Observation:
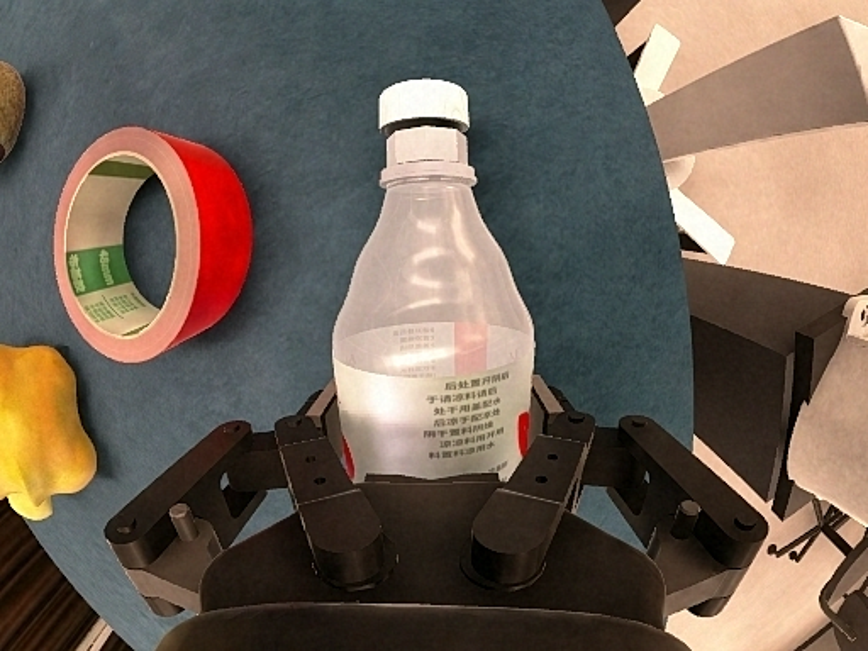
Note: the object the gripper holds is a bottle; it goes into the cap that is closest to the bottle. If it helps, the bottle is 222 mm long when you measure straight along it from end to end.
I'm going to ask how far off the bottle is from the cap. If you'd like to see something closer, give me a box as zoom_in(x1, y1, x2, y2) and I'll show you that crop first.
zoom_in(230, 0, 580, 350)
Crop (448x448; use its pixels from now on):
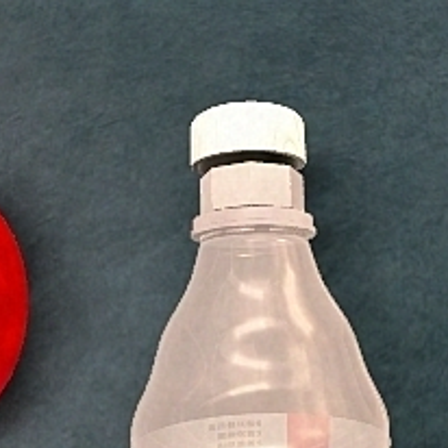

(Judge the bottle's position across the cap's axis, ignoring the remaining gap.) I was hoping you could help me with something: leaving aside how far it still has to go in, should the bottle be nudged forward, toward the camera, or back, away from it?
back

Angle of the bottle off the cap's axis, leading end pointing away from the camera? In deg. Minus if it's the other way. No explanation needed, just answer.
+2

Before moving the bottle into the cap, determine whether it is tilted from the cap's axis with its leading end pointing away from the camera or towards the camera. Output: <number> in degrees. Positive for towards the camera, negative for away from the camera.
-2
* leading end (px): (251, 176)
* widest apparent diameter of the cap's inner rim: 101 px
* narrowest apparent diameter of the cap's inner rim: 25 px
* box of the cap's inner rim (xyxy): [197, 151, 298, 177]
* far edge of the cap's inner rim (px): (248, 177)
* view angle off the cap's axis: 75°
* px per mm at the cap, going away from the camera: 0.9
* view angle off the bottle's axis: 74°
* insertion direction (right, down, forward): [-0.03, -0.97, -0.25]
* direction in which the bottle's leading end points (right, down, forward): [-0.03, -0.98, -0.21]
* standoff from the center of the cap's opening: 5 mm
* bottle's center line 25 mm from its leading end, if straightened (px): (254, 270)
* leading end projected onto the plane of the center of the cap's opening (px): (250, 157)
